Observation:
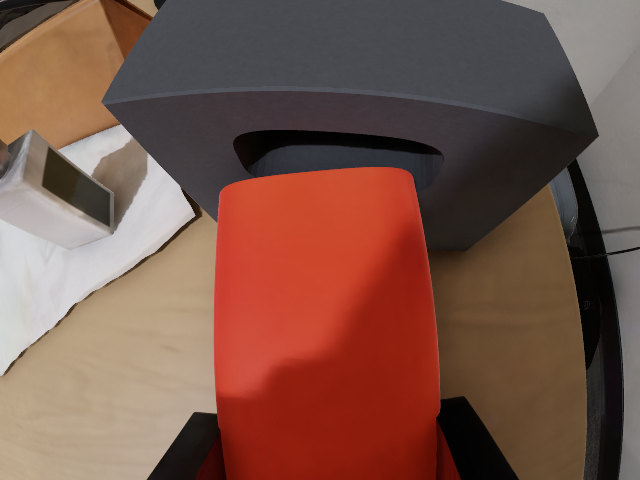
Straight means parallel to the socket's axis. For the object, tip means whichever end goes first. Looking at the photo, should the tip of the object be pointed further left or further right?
It should be pointed further right.
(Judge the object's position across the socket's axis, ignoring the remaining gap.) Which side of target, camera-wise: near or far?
Far.
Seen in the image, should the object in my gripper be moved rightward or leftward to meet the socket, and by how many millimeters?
Rightward, 3.3 mm
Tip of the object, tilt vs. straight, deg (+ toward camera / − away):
-3.9°
